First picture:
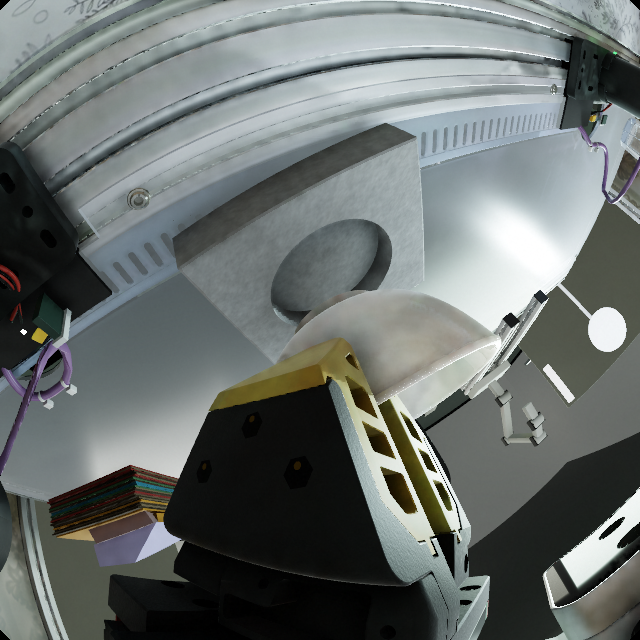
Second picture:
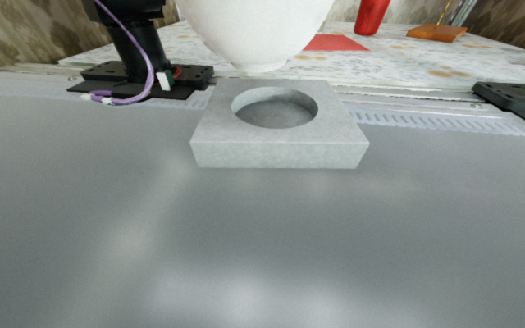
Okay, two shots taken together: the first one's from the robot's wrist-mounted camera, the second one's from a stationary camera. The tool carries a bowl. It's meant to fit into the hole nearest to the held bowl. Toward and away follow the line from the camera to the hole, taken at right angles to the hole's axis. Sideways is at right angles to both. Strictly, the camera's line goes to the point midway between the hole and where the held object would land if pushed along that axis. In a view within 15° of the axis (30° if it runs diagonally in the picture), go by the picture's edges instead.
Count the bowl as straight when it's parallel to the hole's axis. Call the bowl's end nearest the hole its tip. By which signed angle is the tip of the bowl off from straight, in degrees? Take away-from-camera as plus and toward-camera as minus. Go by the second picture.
+5°

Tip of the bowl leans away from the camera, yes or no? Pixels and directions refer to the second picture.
Yes

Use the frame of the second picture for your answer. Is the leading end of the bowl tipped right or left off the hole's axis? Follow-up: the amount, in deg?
Right, 3°

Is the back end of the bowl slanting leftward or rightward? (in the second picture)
It slants leftward.

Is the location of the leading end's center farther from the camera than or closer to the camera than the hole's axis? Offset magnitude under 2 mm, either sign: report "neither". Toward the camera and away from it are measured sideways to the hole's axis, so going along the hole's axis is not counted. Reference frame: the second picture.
Farther

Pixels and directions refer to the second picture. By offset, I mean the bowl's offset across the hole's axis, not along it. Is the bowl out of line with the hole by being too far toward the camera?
No
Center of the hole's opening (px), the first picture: (335, 279)
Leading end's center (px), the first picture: (337, 322)
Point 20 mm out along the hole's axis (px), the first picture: (351, 300)
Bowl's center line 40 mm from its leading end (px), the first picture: (374, 387)
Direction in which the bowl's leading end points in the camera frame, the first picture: [-0.42, -0.76, 0.49]
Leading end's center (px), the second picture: (258, 60)
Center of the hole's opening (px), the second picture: (274, 104)
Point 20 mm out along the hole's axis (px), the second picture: (275, 83)
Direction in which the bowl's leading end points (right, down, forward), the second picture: [0.04, 0.64, 0.77]
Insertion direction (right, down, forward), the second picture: [-0.01, 0.70, 0.72]
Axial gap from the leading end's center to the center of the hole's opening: 35.5 mm
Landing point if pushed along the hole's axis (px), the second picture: (259, 98)
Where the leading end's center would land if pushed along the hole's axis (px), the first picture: (308, 280)
